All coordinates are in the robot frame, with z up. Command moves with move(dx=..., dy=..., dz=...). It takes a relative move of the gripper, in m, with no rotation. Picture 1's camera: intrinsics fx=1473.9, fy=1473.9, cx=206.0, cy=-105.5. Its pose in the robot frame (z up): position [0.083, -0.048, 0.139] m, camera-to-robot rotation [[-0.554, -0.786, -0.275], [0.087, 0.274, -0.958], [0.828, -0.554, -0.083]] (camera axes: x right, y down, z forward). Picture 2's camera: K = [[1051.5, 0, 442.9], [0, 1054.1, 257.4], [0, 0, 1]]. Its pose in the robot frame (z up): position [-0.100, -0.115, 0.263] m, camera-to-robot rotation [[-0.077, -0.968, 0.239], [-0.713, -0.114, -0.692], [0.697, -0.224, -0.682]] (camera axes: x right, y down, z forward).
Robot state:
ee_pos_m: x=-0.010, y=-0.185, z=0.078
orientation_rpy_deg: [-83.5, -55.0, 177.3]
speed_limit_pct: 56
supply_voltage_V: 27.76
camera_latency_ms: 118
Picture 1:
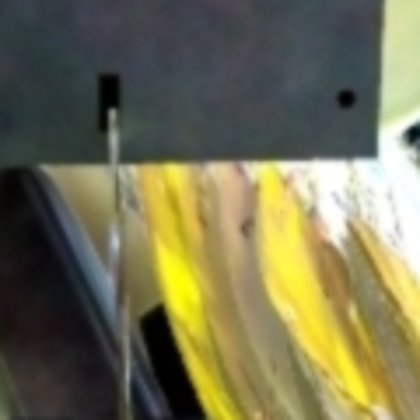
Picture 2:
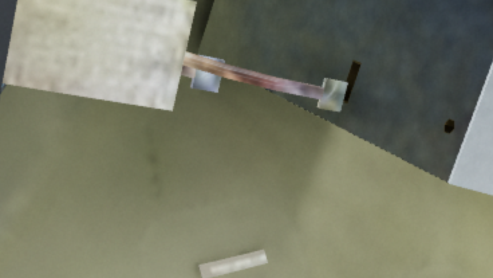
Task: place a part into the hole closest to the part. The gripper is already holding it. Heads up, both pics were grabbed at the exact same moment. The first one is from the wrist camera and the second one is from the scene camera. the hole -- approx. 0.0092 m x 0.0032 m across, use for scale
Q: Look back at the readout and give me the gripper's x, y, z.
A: x=-0.010, y=-0.185, z=0.078
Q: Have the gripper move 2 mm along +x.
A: move(dx=0.002, dy=0.000, dz=0.000)
